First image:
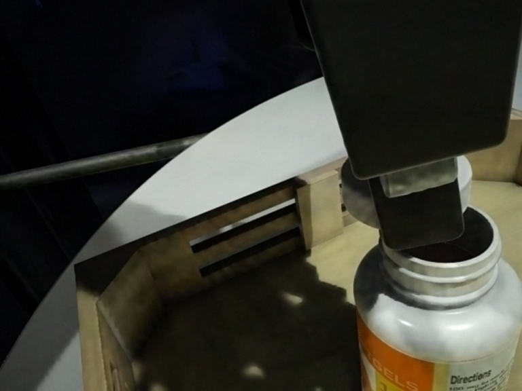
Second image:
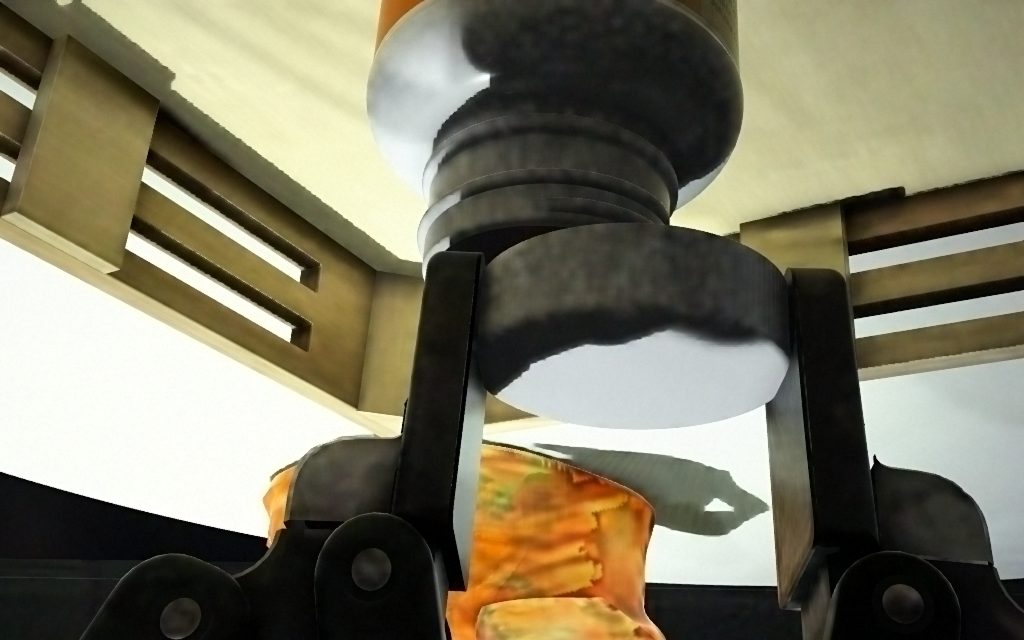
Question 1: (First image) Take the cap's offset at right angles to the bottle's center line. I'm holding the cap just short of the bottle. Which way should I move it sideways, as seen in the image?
Right.

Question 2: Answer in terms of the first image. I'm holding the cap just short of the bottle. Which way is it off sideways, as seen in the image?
Left.

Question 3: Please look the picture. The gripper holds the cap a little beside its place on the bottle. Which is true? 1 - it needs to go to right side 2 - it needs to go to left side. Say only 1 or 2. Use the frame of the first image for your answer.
1

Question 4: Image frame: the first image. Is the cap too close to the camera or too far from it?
Too far

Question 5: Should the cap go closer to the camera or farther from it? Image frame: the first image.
Closer

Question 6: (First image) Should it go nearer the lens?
Yes
